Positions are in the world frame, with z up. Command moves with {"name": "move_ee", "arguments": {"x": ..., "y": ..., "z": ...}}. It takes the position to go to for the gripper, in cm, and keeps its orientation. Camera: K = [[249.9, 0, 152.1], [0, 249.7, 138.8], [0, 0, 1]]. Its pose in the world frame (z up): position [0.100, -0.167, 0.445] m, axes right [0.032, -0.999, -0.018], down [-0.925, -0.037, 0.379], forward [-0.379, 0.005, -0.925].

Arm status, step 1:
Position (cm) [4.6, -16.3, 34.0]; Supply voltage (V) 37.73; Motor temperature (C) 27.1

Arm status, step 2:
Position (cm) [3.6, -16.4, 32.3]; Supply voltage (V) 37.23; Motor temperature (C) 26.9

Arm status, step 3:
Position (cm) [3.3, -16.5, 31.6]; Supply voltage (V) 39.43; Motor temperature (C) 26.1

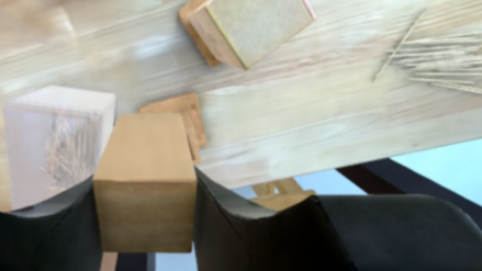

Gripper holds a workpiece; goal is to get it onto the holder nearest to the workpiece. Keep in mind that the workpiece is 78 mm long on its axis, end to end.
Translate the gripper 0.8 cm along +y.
{"name": "move_ee", "arguments": {"x": 3.3, "y": -15.7, "z": 31.6}}
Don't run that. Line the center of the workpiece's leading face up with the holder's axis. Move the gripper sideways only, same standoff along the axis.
{"name": "move_ee", "arguments": {"x": 2.2, "y": -18.6, "z": 31.6}}
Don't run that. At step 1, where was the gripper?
[4.6, -16.3, 34.0]
